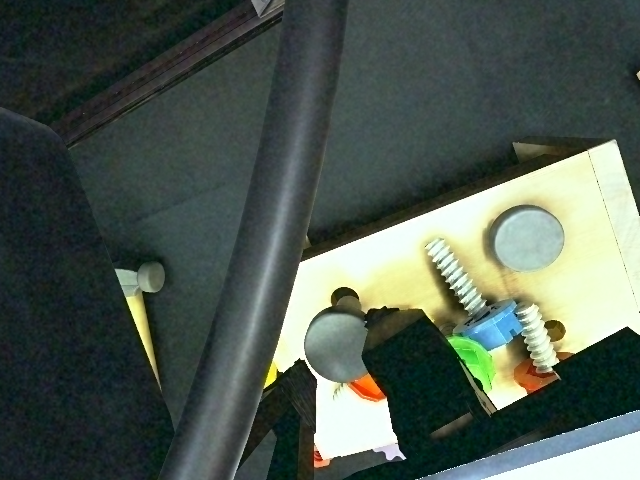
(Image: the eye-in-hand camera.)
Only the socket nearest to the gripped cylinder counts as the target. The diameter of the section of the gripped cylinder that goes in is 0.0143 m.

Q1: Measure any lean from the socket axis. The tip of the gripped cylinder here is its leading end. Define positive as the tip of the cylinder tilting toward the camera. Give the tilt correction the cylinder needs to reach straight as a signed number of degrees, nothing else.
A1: 6
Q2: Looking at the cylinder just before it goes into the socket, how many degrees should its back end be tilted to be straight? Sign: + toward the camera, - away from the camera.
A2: -6°
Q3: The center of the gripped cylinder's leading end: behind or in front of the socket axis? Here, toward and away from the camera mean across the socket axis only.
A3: Behind
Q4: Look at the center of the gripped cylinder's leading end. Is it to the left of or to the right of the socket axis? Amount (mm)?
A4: Right, 3 mm
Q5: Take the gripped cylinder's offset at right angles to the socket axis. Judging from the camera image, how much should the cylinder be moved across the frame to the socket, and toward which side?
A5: 3 mm toward the left
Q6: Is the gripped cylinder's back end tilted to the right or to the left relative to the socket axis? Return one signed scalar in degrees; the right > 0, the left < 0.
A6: 1
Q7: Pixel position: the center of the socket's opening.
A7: (344, 300)
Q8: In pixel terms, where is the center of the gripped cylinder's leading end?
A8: (349, 307)
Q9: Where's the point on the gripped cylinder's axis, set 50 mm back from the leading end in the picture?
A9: (341, 344)
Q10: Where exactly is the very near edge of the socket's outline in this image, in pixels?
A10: (348, 287)
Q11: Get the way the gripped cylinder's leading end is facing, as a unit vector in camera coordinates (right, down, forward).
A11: [0.13, -0.16, 0.98]
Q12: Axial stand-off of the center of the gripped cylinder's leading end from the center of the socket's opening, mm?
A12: 3 mm
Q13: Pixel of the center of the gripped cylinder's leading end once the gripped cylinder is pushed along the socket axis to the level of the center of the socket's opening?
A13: (349, 305)
